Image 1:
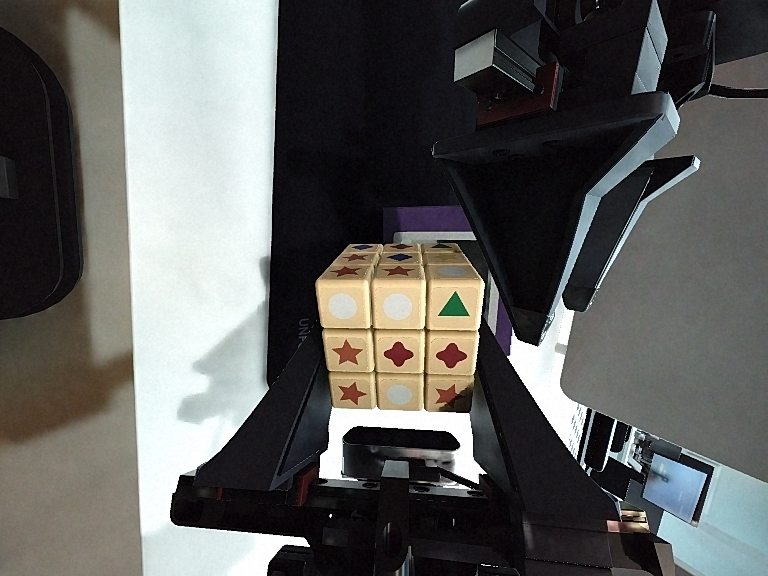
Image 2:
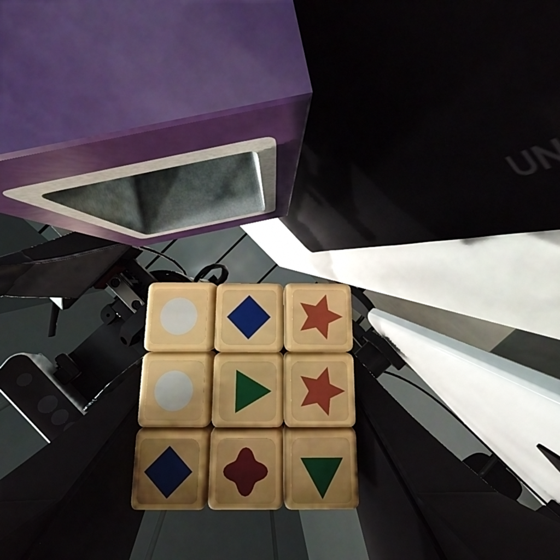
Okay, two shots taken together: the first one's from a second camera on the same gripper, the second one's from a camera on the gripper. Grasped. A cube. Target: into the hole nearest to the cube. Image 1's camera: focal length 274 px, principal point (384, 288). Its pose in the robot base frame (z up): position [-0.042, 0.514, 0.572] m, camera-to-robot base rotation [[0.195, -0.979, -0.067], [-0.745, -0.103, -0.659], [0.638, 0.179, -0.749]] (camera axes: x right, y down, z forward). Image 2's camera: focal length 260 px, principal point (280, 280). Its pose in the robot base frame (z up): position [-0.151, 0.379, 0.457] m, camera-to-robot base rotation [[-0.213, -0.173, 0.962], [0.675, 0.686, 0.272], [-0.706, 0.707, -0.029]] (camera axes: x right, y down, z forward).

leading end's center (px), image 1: (402, 292)
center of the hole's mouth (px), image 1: (443, 284)
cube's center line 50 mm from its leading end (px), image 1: (398, 342)
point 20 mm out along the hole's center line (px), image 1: (440, 291)
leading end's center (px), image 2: (257, 292)
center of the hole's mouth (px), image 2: (185, 205)
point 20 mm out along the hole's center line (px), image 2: (196, 257)
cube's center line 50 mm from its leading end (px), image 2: (255, 431)
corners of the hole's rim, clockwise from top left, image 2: (34, 195), (257, 149), (265, 210), (146, 235)
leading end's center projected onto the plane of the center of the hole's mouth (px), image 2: (236, 196)
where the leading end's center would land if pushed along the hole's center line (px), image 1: (415, 279)

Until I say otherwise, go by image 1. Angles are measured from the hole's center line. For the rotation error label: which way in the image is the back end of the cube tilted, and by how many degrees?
Right, 12°

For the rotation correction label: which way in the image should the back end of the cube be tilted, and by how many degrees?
Left, 12°

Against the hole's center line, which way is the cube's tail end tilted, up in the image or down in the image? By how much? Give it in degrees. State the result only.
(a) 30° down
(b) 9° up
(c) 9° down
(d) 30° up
c

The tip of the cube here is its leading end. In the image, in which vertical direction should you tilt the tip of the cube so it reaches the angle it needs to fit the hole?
Down
